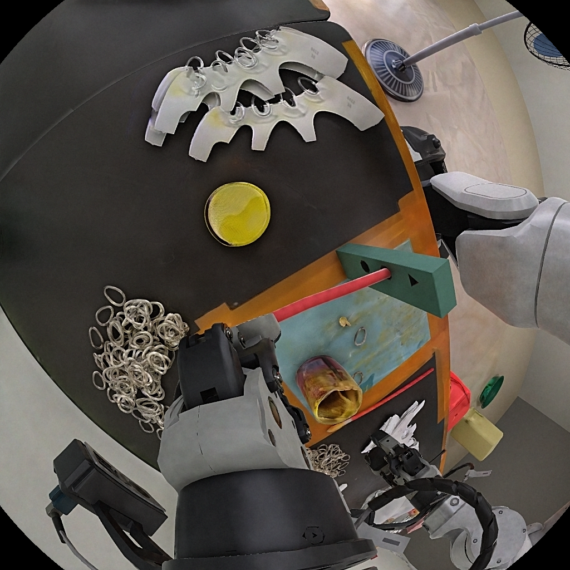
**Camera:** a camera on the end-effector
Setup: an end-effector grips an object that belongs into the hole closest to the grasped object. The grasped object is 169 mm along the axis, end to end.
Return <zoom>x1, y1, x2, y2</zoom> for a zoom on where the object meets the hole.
<zoom>340, 220, 440, 320</zoom>
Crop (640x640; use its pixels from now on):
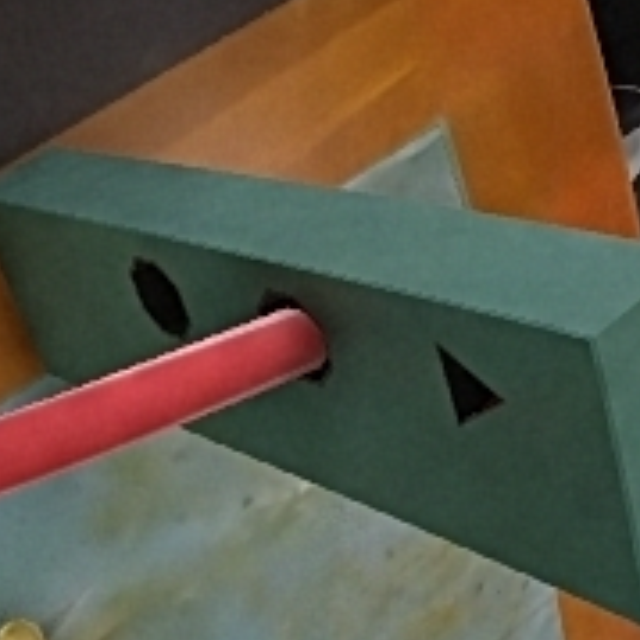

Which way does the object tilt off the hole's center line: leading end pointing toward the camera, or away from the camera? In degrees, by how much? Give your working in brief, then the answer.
If it were straight, the object would be seen about 62° from end-on
It's seen about 57° from end-on
Its tail end leans 62 - 57 = 5° toward the camera, so its leading end points away from the camera
Final answer: away, 5 degrees

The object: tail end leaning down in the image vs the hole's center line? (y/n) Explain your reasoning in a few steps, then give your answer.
Leading end at (306, 336)
30 mm back along its center line: (127, 421)
If it were straight, that would be at (134, 450)
The difference has a component of 27.7 px up in the image
At about 7.81 px/mm, that's 27.7 / 7.81 = 3.5 mm
Its tail end leans asin(3.5 / 30) = 7° that way, so its leading end points down in the image
Final answer: no

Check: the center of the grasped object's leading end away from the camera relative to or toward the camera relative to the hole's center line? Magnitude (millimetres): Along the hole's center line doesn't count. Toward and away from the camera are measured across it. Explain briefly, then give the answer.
Leading end at (306, 336), hole at (294, 337)
Gap along the axis ≈ 1.1 mm
Pushed straight in, it lands at (311, 332)
Its miss has a component of 17.3 px toward the camera
Scale that way ≈ 3.39 px/mm
Offset = 17.3 / 3.39 = 5.1 mm
Final answer: toward, 5.1 mm
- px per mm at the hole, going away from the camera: 3.3
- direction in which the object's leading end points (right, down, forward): [0.91, -0.38, 0.17]
